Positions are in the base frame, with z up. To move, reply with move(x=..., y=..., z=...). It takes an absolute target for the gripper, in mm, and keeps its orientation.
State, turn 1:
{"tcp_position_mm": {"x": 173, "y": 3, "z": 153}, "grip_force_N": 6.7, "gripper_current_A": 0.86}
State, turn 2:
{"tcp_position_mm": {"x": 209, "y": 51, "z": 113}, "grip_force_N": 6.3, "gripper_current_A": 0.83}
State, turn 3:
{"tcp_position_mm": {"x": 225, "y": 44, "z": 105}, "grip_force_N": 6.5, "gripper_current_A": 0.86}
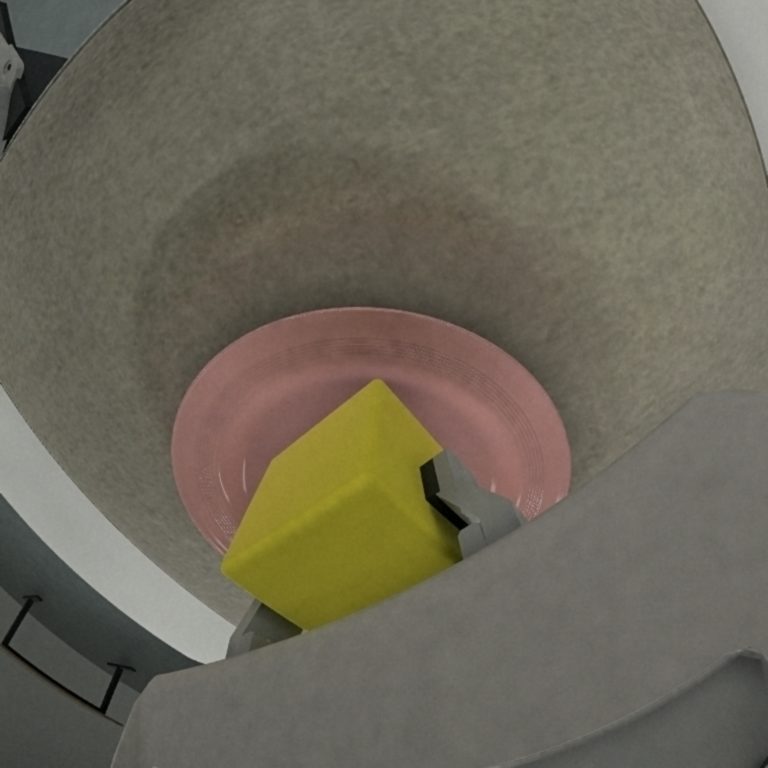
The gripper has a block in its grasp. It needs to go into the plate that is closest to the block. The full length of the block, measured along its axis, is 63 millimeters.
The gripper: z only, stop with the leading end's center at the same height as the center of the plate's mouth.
move(x=225, y=44, z=98)
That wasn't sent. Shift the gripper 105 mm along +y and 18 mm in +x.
move(x=243, y=149, z=105)
